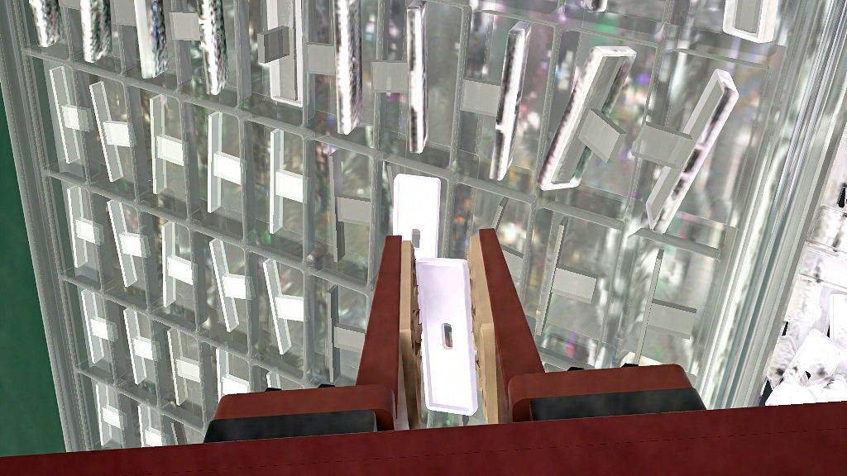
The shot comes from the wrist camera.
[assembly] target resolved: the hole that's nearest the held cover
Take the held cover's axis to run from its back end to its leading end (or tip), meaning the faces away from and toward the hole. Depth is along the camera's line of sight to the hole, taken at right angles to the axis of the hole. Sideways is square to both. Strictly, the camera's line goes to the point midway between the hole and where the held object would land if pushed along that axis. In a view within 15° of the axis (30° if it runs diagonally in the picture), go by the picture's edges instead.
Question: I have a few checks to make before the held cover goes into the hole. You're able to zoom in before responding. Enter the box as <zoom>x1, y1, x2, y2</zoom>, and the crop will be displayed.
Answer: <zoom>290, 70, 650, 430</zoom>
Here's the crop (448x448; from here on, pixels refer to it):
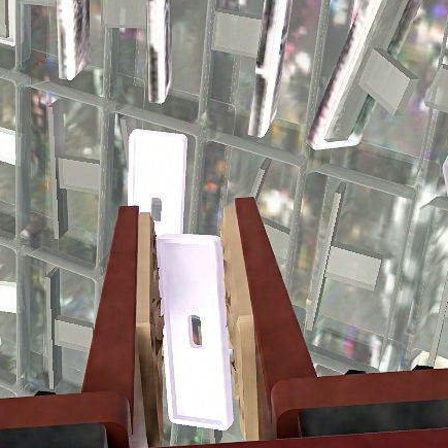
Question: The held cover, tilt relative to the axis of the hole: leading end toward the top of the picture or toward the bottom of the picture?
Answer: Down
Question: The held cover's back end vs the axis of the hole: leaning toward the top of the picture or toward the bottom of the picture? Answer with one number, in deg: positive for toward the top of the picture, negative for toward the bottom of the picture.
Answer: 3
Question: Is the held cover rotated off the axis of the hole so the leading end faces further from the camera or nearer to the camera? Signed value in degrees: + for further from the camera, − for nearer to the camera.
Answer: 10
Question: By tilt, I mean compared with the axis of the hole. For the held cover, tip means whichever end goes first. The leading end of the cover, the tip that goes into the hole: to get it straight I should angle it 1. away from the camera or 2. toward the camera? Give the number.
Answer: 2
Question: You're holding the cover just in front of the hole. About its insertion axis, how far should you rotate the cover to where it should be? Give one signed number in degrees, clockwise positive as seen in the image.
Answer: +14°
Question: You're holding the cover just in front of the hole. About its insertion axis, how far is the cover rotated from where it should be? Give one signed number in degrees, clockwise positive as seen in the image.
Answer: -14°
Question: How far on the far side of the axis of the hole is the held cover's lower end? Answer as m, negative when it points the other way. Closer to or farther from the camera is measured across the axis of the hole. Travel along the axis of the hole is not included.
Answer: -0.0041
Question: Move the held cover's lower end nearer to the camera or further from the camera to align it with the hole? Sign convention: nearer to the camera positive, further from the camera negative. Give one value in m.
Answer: -0.0041
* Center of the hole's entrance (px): (240, 241)
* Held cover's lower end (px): (198, 328)
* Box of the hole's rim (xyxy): [188, 138, 298, 339]
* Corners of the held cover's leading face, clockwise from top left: (161, 231), (222, 235), (234, 424), (176, 416)
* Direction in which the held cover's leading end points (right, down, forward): [0.44, -0.24, 0.86]
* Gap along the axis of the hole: 0.0325 m
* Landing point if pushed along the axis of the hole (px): (273, 253)
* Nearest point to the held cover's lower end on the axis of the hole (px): (161, 314)
